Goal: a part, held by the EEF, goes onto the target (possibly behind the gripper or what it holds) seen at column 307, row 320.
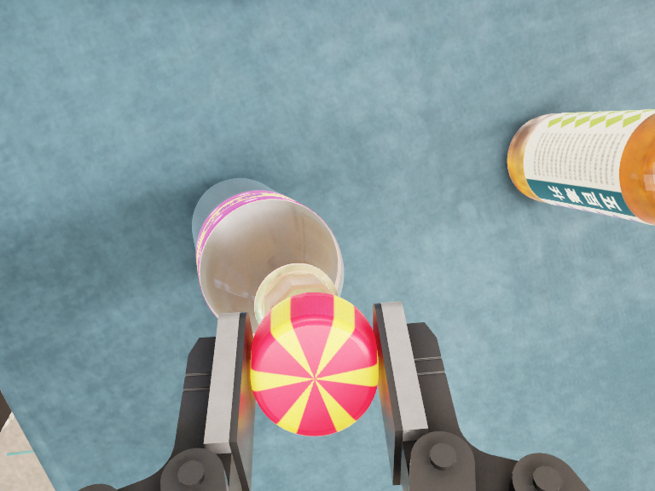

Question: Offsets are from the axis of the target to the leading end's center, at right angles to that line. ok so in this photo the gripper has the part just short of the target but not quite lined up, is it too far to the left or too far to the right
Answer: too far to the left
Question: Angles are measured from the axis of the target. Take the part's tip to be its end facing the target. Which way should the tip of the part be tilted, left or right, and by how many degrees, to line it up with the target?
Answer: Left, 12 degrees
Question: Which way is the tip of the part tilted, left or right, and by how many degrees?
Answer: Right, 12 degrees
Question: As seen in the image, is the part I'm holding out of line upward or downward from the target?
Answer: upward
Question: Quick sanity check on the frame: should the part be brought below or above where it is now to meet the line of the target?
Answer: Below
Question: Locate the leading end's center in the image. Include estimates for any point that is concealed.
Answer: [314, 352]
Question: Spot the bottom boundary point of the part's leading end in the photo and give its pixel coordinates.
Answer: [314, 410]
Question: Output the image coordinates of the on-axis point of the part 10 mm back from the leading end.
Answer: [314, 366]
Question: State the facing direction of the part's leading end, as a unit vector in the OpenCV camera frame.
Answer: [-0.02, -0.17, 0.98]
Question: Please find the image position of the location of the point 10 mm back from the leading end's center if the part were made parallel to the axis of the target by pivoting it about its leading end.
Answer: [323, 366]
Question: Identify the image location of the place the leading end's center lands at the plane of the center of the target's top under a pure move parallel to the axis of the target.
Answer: [284, 304]
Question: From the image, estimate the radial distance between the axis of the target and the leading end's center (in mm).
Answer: 10
